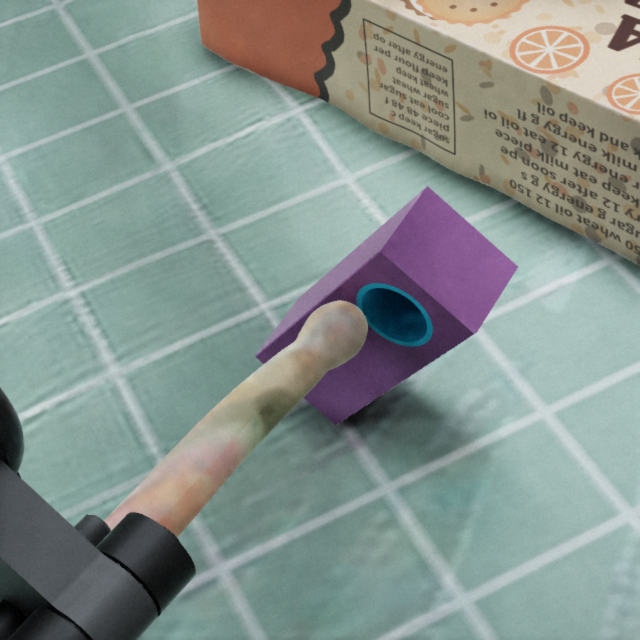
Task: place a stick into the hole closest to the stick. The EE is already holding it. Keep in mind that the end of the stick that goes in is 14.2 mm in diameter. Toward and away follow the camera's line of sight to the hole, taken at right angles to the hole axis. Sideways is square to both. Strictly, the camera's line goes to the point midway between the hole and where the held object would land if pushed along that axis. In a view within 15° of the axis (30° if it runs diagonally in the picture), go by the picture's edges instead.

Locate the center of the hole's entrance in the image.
(394, 315)

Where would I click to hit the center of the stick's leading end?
(356, 311)

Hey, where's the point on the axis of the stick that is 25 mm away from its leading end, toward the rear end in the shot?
(293, 378)

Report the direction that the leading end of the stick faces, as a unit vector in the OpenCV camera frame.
[0.59, -0.61, 0.52]

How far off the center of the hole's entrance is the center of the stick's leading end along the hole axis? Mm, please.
2.1 mm

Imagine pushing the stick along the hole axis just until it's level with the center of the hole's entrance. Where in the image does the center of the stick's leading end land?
(360, 305)

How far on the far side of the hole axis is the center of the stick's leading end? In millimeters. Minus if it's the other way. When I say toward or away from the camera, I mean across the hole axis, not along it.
4.5

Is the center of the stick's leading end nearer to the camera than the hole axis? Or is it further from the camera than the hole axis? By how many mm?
4.5 mm further

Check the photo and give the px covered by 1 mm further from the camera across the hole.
2.5

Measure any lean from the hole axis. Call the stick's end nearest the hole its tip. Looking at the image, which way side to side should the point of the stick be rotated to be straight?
Left

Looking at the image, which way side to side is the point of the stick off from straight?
Right

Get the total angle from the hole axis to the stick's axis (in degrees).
7
